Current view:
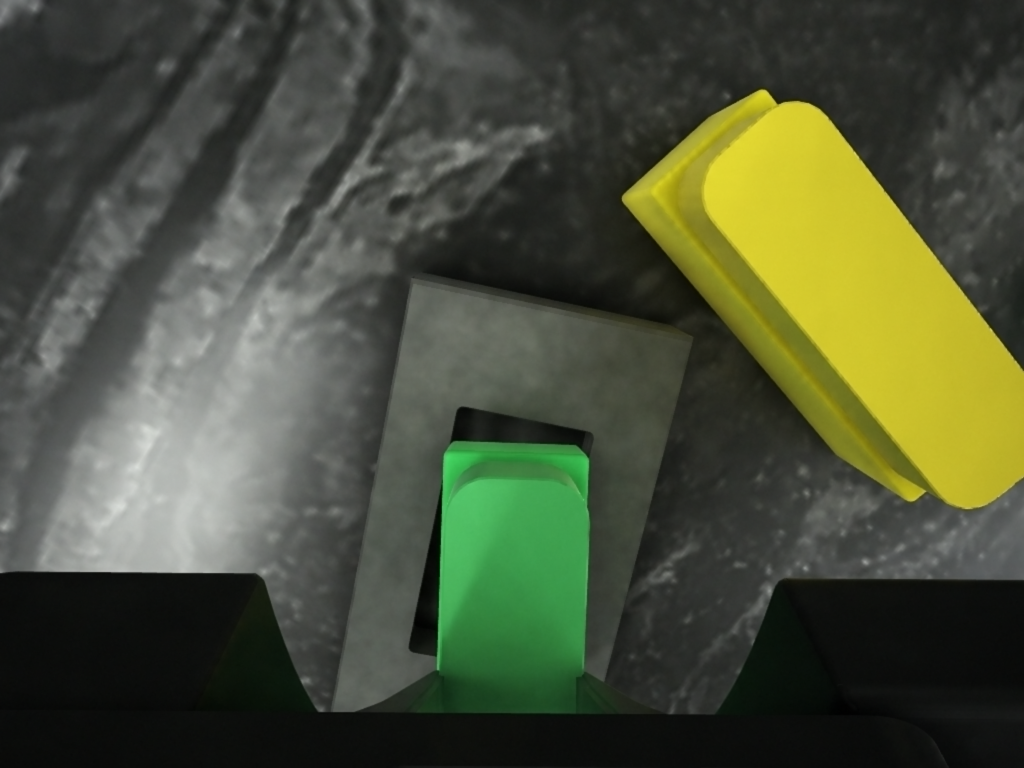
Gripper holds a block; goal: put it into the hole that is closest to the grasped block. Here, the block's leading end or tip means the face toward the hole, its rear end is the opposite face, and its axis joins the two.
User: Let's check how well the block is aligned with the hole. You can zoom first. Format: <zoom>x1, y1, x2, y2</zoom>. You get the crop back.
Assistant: <zoom>190, 238, 720, 768</zoom>
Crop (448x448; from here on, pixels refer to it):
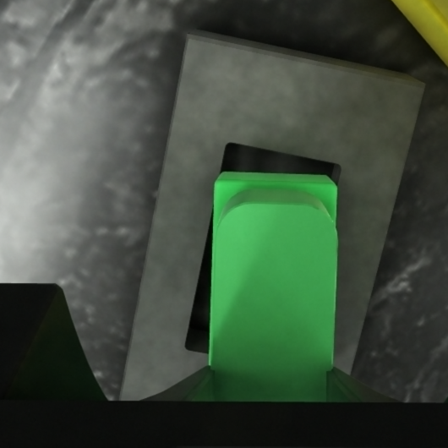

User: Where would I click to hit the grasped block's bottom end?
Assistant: [270, 282]

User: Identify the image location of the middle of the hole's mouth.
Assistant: [261, 259]

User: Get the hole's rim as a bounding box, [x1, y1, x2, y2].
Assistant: [183, 141, 342, 369]

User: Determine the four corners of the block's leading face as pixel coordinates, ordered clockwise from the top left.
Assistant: [219, 171], [329, 175], [320, 392], [212, 389]

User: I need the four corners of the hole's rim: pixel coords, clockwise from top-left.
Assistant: [226, 141], [342, 164], [293, 369], [183, 349]

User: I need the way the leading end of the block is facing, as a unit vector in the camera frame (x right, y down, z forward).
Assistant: [-0.02, -0.05, 1.00]

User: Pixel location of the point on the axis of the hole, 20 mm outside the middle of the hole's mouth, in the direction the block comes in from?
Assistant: [261, 289]

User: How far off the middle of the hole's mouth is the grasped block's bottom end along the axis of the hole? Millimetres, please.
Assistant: 6.1 mm

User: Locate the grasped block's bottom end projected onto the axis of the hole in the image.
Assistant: [261, 268]

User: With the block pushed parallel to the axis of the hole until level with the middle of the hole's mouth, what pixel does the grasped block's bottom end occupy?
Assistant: [270, 273]

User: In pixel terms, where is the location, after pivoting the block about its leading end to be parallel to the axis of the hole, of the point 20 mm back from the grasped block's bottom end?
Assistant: [272, 316]

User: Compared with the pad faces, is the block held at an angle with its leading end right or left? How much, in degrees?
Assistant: 1° left

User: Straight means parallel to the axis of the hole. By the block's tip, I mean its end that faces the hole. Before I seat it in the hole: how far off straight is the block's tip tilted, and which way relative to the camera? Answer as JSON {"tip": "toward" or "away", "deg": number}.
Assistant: {"tip": "away", "deg": 9}

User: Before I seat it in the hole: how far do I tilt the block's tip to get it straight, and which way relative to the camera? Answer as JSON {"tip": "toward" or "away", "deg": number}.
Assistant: {"tip": "toward", "deg": 9}

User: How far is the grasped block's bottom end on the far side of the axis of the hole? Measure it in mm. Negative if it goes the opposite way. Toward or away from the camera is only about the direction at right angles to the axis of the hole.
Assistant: 4.6

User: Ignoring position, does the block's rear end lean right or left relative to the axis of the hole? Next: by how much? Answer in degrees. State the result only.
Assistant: 0°

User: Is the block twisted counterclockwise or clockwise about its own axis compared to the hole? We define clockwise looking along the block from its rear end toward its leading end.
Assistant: Counterclockwise

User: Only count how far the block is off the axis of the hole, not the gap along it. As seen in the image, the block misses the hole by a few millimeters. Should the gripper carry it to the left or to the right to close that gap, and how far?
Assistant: To the left, 2.5 mm
